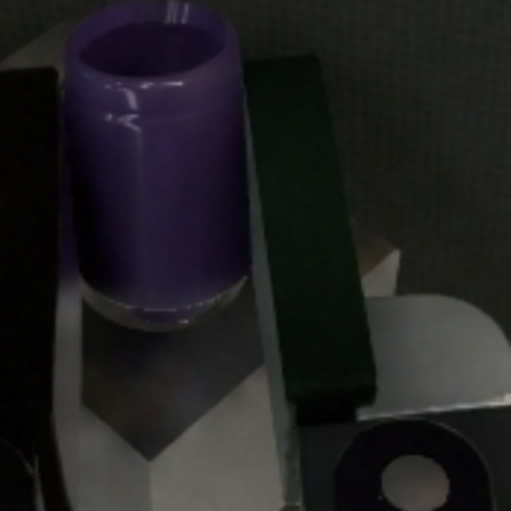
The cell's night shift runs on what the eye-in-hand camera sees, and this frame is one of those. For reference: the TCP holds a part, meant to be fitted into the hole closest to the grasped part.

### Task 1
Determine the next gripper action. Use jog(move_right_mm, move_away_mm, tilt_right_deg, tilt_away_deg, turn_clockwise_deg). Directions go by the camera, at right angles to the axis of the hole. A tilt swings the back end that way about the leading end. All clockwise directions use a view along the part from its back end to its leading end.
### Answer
jog(-0.8, 7.5, 2, -14, 0)
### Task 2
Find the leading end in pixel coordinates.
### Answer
(168, 296)
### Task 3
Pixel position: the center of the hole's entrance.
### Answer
(160, 259)
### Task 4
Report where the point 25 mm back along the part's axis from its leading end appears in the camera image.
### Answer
(153, 82)
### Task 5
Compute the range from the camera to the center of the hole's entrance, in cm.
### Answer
16.2 cm
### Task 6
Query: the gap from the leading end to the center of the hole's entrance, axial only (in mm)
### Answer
3.5 mm
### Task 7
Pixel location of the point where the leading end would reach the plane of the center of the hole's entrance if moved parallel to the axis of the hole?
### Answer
(169, 316)
